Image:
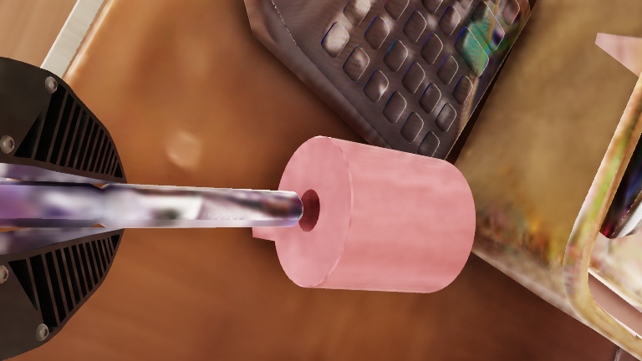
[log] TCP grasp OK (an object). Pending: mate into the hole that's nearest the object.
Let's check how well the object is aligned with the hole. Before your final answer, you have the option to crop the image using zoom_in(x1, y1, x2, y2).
zoom_in(160, 130, 350, 320)
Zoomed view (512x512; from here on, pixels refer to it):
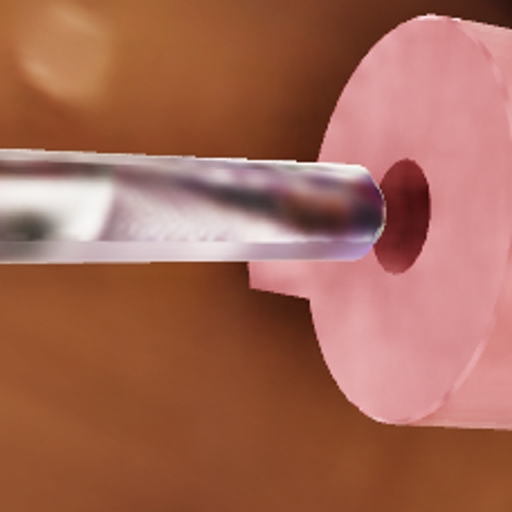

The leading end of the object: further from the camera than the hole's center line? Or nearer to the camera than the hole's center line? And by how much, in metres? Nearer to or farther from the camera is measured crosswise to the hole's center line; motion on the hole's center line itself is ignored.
Further, 0.0038 m

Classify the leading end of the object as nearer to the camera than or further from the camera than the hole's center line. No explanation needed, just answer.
Further

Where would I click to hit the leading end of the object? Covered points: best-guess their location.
[370, 212]

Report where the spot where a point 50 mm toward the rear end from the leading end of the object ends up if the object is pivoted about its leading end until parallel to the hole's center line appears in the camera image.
[15, 169]

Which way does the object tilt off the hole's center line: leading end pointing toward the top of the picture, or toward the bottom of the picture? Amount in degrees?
Up, 5°

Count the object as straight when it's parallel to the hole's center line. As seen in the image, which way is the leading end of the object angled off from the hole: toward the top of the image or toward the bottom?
top

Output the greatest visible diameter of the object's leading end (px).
80 px

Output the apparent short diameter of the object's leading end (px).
40 px

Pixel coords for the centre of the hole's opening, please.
[400, 216]

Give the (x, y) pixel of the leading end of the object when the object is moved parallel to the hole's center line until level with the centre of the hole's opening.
[386, 214]

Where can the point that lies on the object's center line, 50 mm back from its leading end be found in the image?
[15, 206]

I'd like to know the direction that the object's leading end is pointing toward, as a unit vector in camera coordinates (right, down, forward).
[0.84, 0.04, 0.53]

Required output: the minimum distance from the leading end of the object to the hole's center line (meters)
0.0038 m
